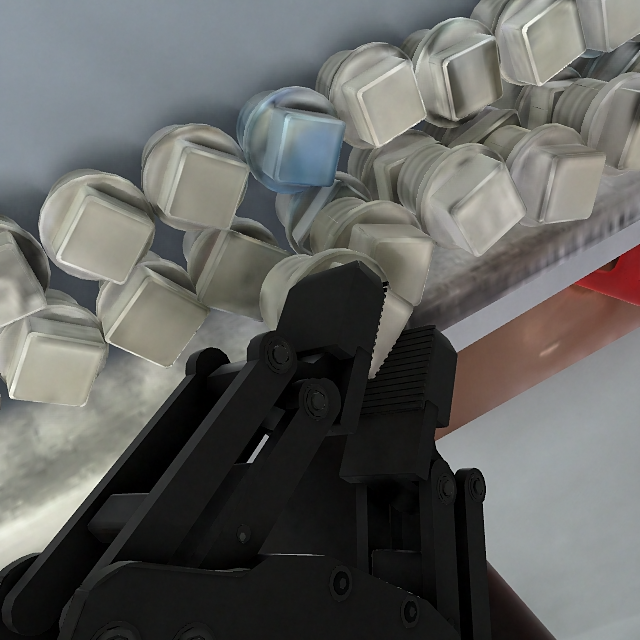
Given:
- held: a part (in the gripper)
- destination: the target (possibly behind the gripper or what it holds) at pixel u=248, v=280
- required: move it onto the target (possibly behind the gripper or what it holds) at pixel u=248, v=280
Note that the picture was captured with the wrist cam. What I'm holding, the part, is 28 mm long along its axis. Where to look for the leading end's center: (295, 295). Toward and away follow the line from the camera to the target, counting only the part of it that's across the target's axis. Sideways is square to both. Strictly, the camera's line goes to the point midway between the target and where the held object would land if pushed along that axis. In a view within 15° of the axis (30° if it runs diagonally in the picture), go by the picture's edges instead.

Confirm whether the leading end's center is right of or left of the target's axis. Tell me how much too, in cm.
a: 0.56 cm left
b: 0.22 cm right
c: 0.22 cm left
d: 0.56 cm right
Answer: d
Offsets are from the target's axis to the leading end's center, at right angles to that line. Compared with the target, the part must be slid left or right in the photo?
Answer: Left
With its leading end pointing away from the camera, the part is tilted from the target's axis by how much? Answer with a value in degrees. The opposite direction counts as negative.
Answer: 4.1
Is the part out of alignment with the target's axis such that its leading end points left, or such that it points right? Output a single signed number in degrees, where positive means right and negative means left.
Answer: -11.6
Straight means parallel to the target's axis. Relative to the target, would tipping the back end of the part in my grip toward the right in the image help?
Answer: No
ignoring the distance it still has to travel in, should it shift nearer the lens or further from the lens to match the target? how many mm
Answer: further from the lens, 2.0 mm
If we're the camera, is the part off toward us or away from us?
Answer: toward us
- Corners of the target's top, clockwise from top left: (231, 230), (299, 256), (265, 325), (196, 304)
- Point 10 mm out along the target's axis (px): (263, 296)
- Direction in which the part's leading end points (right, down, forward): [-0.53, -0.25, 0.81]
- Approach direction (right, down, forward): [-0.43, -0.44, 0.79]
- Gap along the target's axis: 2.20 cm
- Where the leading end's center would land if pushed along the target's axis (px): (260, 260)
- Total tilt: 12.3°
